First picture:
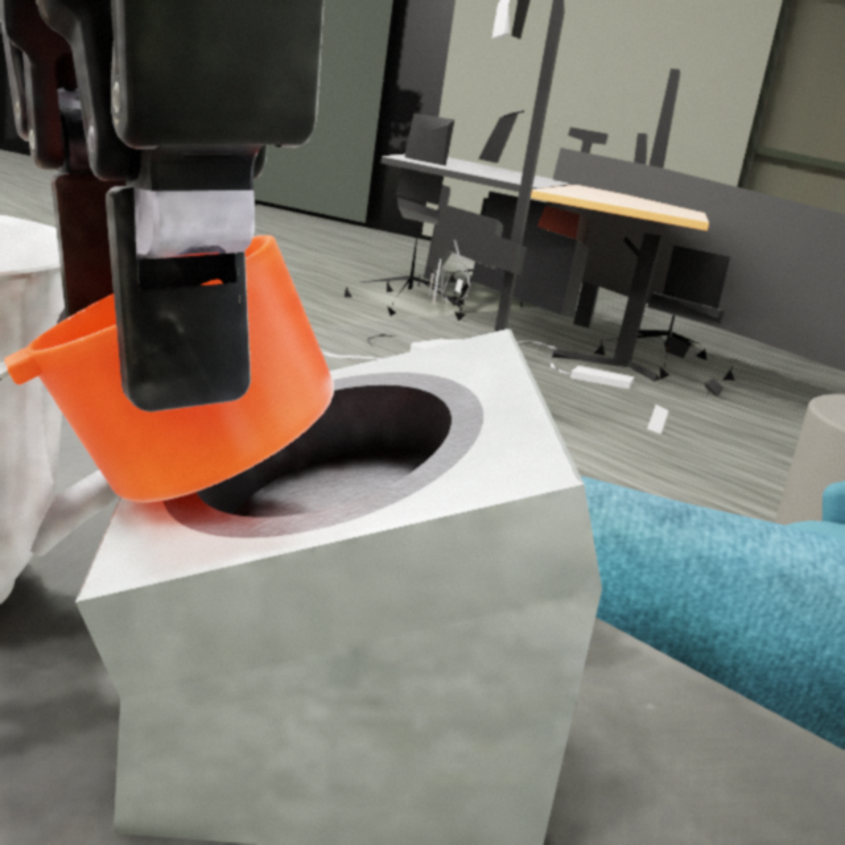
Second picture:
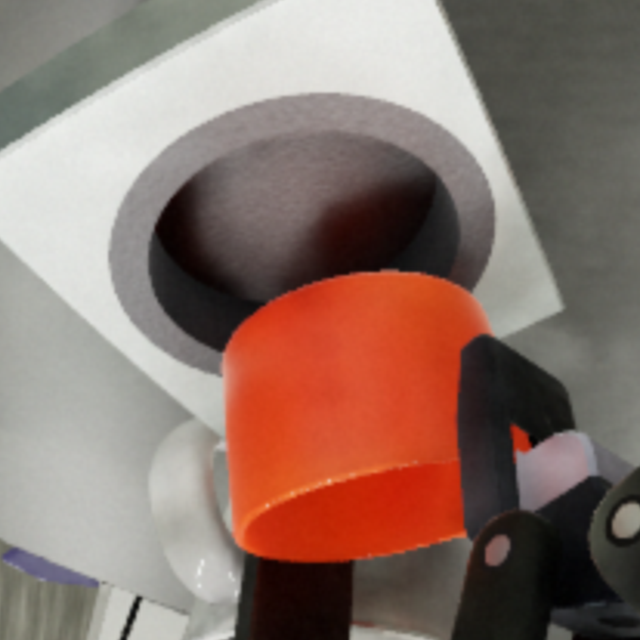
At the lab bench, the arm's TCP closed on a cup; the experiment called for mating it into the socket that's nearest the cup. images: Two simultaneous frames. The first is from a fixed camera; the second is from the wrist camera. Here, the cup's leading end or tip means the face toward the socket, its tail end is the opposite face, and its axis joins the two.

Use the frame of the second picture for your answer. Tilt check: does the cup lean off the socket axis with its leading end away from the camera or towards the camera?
towards

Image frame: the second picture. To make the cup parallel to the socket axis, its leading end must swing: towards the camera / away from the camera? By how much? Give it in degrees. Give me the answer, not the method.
away, 10.4 deg

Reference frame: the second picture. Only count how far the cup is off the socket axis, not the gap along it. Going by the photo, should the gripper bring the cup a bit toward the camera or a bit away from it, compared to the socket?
A bit toward the camera, 18.2 mm.
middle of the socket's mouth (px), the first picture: (322, 443)
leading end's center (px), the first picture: (229, 441)
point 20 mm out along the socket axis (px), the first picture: (297, 359)
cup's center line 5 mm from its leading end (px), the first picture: (218, 421)
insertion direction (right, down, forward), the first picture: [0.22, 0.88, 0.43]
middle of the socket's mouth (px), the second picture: (306, 262)
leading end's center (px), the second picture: (354, 342)
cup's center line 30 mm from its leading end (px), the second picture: (385, 490)
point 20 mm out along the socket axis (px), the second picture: (324, 348)
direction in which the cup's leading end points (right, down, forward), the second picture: [-0.20, -0.79, 0.58]
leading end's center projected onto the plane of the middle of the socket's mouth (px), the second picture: (349, 321)
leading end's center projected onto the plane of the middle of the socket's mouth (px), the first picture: (237, 463)
